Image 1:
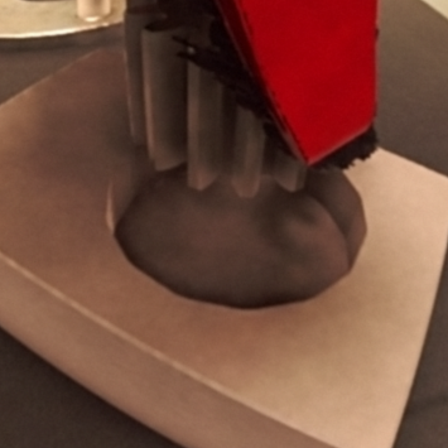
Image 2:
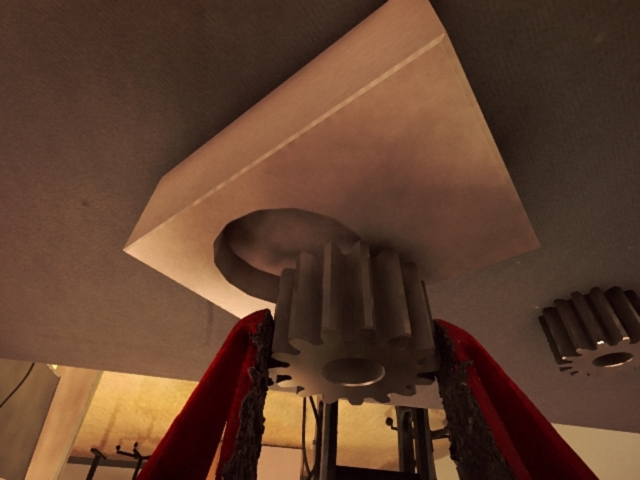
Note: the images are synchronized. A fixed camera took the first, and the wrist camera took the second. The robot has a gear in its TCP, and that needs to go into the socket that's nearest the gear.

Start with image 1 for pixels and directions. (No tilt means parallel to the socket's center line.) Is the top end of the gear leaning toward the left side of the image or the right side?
Left side

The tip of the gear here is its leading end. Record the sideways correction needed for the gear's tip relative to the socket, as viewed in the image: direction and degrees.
Left, 3°

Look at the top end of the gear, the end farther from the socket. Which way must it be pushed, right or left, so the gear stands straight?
Right

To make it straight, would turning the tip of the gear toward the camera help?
Yes

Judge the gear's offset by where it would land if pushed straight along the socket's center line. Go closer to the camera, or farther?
Closer.

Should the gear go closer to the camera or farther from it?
Closer

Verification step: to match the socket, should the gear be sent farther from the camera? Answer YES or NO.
NO
